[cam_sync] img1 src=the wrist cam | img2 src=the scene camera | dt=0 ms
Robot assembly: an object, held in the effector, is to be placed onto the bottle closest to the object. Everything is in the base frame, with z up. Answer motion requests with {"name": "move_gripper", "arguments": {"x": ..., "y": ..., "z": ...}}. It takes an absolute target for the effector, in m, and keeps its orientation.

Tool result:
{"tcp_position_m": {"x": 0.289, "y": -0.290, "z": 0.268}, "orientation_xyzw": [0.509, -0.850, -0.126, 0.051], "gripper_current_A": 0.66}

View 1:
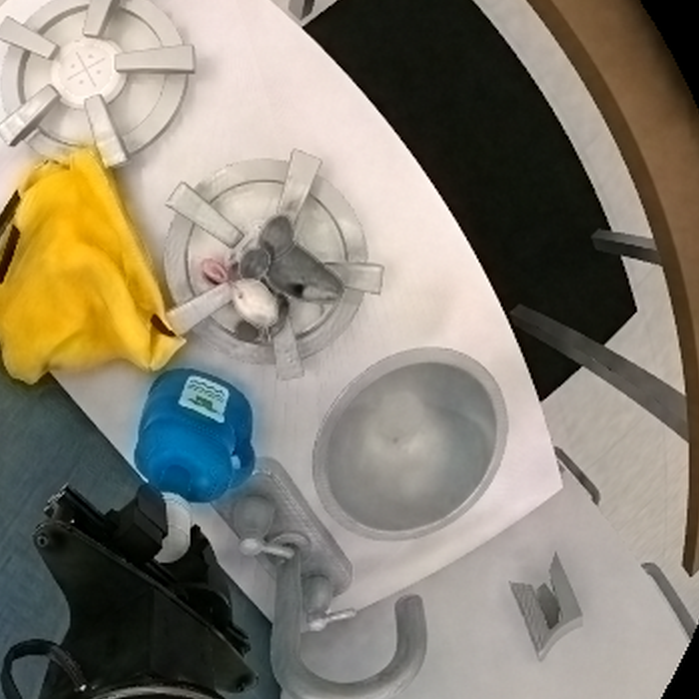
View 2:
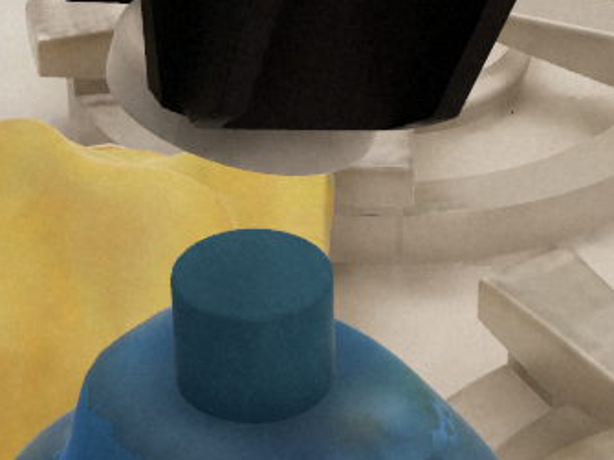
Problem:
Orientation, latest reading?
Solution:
[0.509, -0.850, -0.126, 0.051]
